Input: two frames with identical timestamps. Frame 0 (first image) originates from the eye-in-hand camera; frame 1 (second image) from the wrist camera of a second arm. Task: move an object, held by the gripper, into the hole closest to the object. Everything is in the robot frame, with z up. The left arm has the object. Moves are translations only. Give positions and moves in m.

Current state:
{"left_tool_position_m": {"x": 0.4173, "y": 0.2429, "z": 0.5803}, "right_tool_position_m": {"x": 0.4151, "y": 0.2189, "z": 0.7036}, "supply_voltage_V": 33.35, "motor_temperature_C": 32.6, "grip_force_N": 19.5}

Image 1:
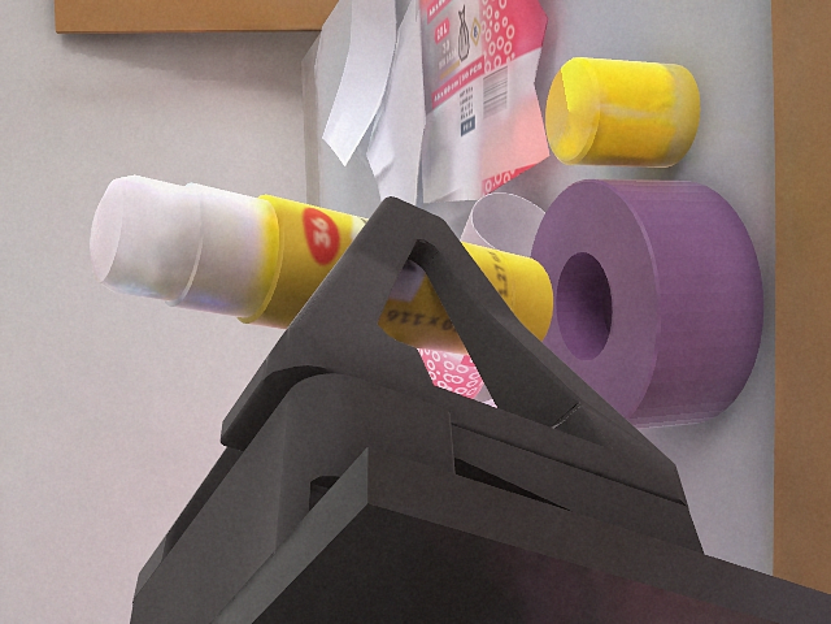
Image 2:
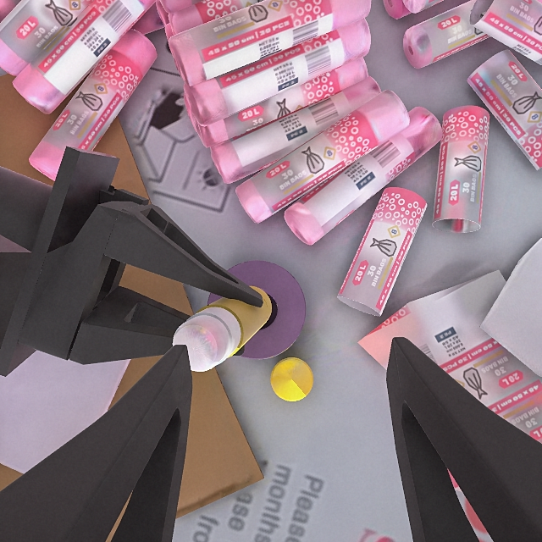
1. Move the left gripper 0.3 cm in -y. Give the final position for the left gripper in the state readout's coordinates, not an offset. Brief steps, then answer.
Now at {"x": 0.4173, "y": 0.2429, "z": 0.5803}
Move by {"x": 0.0000, "y": -0.0030, "z": 0.0000}
x: 0.4173 + 0.0000 = 0.4173
y: 0.2429 - 0.0030 = 0.2399
z: 0.5803 + 0.0000 = 0.5803
Final answer: {"x": 0.4173, "y": 0.2399, "z": 0.5803}

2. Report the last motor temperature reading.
32.6 C
